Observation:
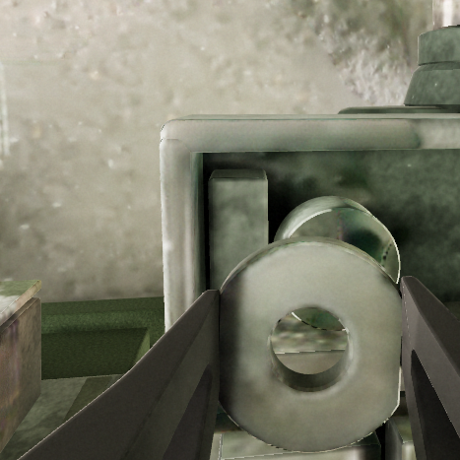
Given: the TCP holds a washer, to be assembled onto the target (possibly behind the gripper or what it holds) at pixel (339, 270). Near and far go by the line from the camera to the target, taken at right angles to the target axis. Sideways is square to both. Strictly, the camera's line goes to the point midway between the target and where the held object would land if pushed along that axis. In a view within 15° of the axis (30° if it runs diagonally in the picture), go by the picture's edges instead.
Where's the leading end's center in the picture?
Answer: [309, 335]
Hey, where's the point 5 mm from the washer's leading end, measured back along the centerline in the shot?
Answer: [309, 345]
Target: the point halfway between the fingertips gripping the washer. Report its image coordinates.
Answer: [310, 304]
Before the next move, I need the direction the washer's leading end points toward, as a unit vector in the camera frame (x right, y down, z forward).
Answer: [-0.01, -0.05, 1.00]
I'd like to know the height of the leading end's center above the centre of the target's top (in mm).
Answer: 42 mm
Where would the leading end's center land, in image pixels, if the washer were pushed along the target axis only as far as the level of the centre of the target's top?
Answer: [292, 272]
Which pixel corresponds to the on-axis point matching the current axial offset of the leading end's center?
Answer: [373, 332]
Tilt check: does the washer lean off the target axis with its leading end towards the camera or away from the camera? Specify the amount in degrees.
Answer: away, 5.9°
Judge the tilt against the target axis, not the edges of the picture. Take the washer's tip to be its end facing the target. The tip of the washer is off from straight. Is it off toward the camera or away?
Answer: away
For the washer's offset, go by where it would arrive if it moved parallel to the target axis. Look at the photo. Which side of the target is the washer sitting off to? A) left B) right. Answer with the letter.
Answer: A
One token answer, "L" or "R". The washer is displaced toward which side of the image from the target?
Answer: L
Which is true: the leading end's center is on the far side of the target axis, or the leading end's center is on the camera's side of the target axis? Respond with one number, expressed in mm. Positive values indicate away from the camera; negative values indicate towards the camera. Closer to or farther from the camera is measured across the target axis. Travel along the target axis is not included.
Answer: -6
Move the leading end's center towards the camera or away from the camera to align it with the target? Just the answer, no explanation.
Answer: away
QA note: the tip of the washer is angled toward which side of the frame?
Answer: Right
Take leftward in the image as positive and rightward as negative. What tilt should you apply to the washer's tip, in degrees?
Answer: 5.9°
